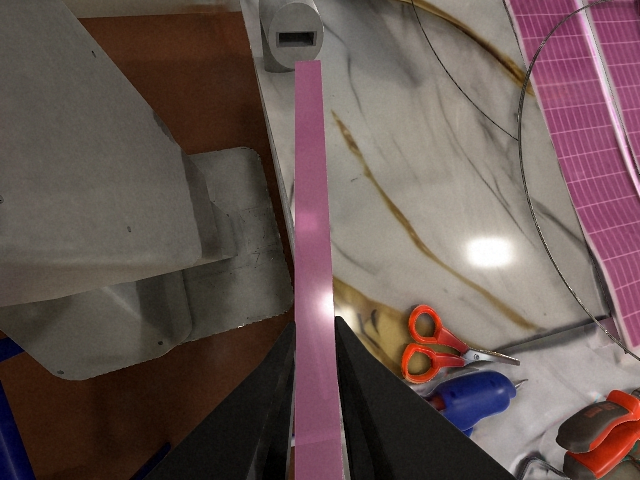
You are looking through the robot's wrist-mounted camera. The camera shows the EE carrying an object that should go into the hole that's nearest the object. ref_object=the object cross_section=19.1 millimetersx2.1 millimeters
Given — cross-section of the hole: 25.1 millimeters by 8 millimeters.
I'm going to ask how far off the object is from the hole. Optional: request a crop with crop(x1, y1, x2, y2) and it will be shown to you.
crop(260, 10, 390, 140)
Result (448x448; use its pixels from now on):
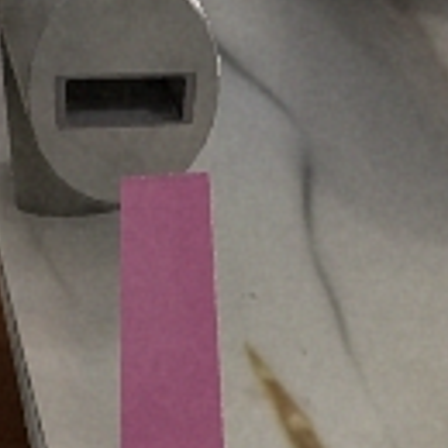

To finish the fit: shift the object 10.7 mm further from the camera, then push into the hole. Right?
Not yet. That move goes the wrong way. Swing the object's rear end 12° to the right and 5° further from the camera, pivoting on its leading end. Twist it 8° clockwise, as seen from its rear end. Move the object 10.7 mm nearer to the camera. Then guide it straight in.
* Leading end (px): (165, 178)
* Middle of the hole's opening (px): (126, 101)
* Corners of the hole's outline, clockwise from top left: (64, 79), (186, 76), (182, 121), (66, 125)
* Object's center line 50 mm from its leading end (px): (169, 352)
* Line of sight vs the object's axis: 32°
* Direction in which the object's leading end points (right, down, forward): [-0.04, -0.94, 0.34]
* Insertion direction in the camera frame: [-0.26, -0.91, 0.32]
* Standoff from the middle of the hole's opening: 10.3 mm
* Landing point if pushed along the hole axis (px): (153, 147)
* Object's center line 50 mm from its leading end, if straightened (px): (229, 349)
